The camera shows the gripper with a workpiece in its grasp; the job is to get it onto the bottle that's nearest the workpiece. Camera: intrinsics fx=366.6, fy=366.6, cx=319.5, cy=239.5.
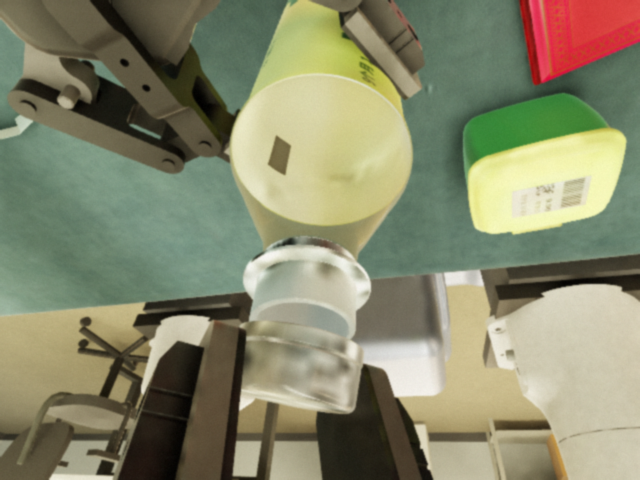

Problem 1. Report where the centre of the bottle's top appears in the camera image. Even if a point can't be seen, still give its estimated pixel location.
(302, 328)

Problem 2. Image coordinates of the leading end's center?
(300, 341)

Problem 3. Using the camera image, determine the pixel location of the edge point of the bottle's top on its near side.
(305, 300)

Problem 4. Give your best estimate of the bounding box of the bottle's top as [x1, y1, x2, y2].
[248, 300, 355, 351]

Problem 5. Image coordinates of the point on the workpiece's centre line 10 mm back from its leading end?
(291, 389)

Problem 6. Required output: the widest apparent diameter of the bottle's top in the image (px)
107 px

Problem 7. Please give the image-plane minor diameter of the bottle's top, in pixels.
50 px

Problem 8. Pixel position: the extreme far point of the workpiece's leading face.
(300, 354)

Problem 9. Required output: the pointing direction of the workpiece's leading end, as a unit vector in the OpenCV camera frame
[0.18, -0.86, 0.48]

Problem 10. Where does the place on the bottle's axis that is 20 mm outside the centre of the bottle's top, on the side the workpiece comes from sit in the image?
(292, 421)

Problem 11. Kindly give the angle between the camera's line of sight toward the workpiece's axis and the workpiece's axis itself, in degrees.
77.3°

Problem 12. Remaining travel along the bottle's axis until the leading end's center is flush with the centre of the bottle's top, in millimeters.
4.0 mm

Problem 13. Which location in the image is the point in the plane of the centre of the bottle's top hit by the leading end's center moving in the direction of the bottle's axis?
(302, 324)

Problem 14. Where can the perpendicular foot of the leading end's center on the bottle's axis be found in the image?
(300, 344)

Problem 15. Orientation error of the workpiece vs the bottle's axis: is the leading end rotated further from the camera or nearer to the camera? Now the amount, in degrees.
nearer, 12.1°

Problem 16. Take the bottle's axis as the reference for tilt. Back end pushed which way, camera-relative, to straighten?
Toward the camera.

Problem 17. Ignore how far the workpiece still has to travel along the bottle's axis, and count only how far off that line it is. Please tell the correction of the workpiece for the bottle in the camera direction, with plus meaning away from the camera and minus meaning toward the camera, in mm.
+1.8 mm

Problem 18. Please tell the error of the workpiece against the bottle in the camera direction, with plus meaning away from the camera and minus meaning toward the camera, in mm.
-1.8 mm
